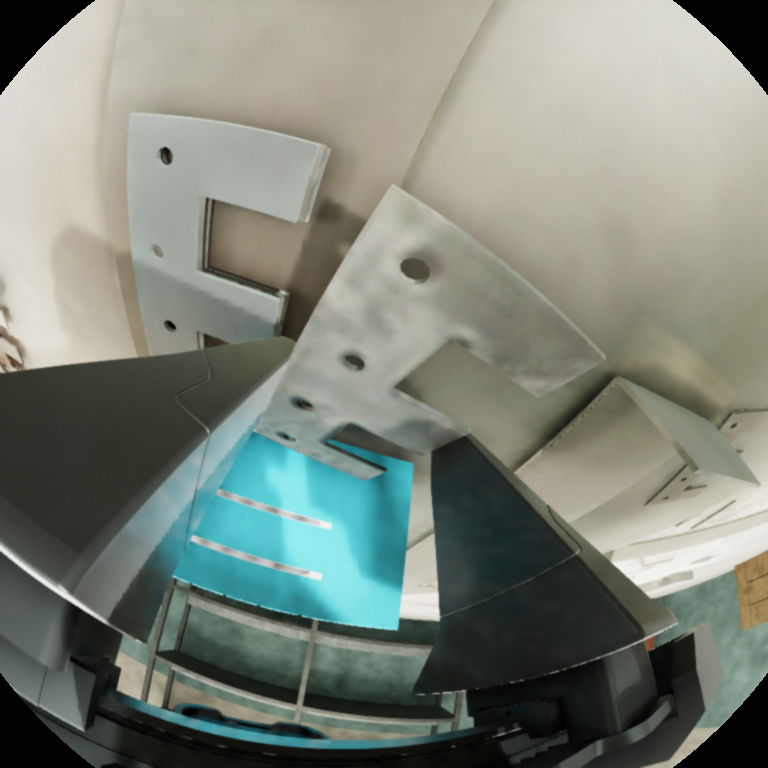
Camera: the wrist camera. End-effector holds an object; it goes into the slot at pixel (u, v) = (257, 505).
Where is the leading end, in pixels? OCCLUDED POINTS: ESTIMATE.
[310, 456]

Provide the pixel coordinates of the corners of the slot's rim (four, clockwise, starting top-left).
[198, 481], [320, 520], [319, 526], [196, 486]

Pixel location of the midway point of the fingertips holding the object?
[377, 396]

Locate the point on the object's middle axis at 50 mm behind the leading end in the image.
[369, 408]

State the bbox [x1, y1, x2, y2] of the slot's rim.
[196, 481, 320, 526]

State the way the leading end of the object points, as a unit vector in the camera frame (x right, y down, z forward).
[-0.49, 0.43, 0.76]

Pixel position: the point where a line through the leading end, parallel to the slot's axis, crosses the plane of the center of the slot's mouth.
[307, 465]

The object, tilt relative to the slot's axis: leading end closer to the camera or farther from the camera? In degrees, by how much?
farther, 7°

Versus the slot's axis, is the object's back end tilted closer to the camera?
yes

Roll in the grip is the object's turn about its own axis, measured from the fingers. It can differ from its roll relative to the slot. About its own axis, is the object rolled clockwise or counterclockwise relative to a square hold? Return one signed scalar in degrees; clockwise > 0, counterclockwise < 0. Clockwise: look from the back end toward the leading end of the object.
1

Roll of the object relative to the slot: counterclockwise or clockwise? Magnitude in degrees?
clockwise, 3°

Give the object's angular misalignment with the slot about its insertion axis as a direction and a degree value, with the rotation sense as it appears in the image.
clockwise 3 deg

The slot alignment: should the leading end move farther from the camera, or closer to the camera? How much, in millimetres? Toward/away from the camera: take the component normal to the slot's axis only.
closer, 23 mm

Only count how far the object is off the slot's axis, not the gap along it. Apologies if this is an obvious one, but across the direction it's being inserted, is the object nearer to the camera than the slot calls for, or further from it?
further

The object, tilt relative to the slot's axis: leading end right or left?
left

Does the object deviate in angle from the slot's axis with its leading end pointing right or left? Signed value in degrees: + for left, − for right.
10
